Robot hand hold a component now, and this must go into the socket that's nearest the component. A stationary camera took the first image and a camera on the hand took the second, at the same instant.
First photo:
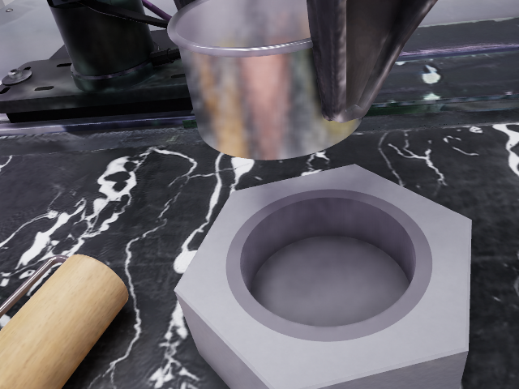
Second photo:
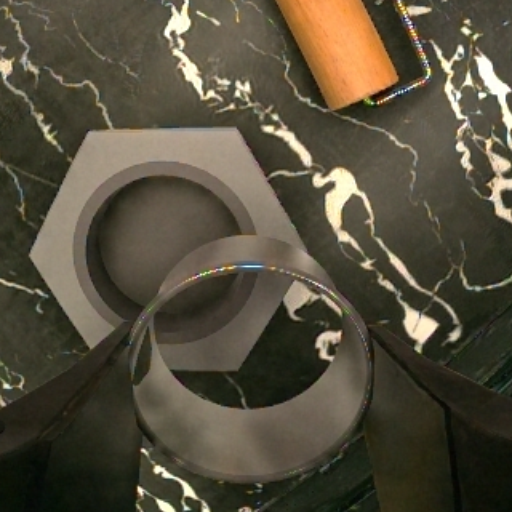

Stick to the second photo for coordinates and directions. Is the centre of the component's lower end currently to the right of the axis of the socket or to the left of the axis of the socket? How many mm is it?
right, 31.8 mm

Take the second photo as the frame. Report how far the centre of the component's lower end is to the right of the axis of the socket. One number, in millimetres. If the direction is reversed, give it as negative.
31.8

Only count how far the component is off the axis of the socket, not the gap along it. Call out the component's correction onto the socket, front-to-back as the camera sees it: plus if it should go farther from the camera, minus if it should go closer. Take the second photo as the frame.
-4.8 mm

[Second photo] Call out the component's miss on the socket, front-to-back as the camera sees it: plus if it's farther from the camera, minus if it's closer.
+4.8 mm
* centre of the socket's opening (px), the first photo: [325, 253]
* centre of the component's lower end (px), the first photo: [279, 112]
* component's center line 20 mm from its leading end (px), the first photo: [273, 56]
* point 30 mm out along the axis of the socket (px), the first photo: [320, 184]
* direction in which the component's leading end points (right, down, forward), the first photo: [0.12, 0.77, 0.62]
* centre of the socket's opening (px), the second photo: [163, 256]
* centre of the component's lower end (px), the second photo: [248, 328]
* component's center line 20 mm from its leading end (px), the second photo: [248, 358]
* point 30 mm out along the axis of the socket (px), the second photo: [150, 280]
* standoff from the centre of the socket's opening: 39.4 mm
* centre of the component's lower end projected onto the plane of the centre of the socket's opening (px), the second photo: [246, 288]
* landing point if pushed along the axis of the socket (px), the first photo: [290, 199]

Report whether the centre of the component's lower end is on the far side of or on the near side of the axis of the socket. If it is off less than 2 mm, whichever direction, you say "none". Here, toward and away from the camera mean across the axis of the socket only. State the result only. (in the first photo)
far side

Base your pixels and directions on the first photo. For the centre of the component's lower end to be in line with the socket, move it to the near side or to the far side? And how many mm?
near side, 30.4 mm

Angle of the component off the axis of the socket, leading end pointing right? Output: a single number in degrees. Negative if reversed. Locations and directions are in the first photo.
-1
